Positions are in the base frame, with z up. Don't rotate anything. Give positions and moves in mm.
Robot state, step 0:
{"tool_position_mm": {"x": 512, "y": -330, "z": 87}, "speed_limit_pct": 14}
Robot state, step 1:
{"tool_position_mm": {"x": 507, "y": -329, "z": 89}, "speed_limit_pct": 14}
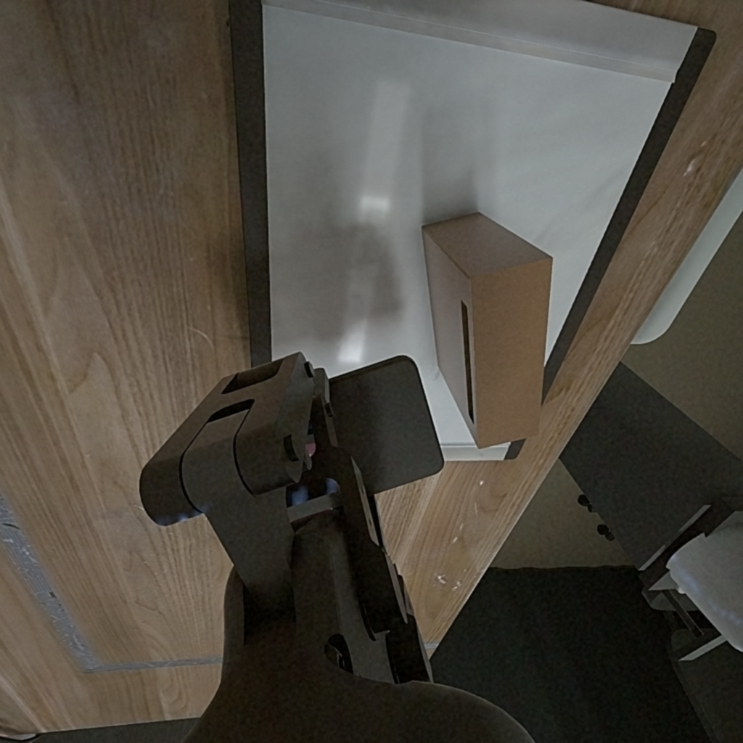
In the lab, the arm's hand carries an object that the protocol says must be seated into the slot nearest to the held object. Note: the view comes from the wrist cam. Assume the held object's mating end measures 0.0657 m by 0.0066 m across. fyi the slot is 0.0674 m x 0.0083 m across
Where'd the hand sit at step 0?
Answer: {"x": 512, "y": -330, "z": 87}

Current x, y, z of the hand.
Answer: {"x": 507, "y": -329, "z": 89}

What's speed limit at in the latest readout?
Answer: 14%
